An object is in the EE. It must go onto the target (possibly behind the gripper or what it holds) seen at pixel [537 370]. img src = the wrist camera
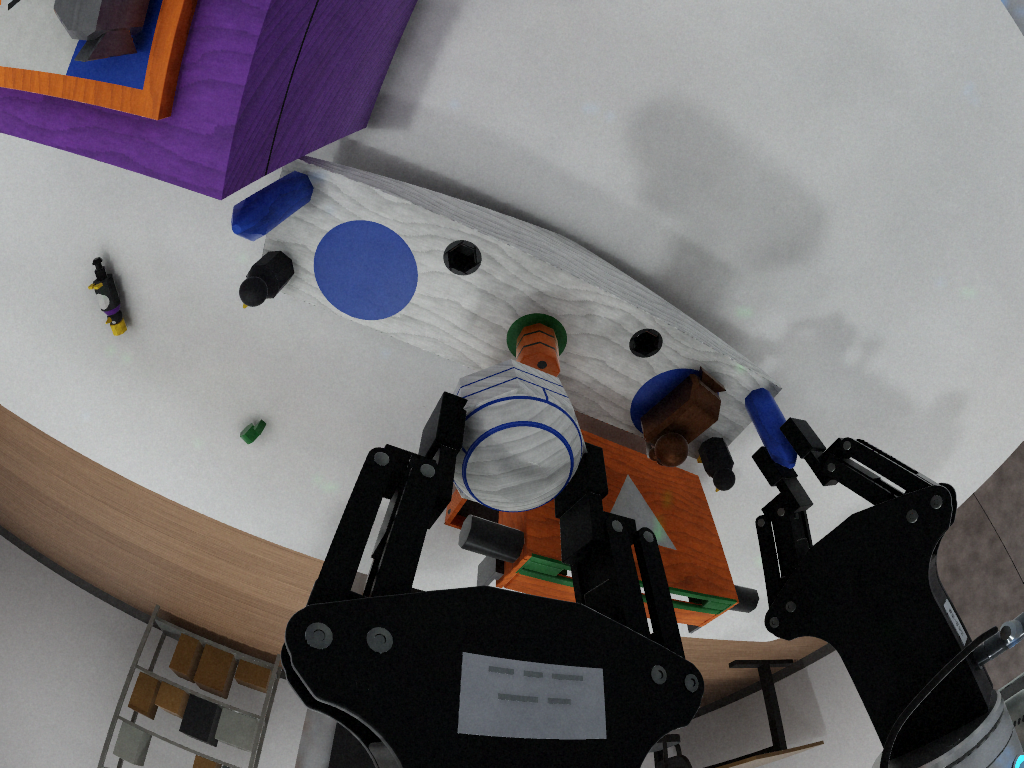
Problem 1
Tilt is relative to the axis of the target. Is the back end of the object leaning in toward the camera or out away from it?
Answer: toward
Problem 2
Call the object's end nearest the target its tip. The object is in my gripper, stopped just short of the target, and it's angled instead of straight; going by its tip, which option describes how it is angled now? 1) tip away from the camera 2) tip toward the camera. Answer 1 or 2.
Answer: 1
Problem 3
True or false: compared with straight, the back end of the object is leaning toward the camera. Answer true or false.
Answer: true
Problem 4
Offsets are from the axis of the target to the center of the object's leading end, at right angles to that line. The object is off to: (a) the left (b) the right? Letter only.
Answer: a
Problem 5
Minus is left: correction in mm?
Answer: 9.8 mm
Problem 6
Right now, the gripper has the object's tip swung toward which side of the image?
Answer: Left
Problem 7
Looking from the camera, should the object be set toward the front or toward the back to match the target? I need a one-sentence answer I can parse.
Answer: It should be set toward the back.
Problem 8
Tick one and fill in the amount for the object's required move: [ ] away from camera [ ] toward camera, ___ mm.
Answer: Away from camera, 2.7 mm
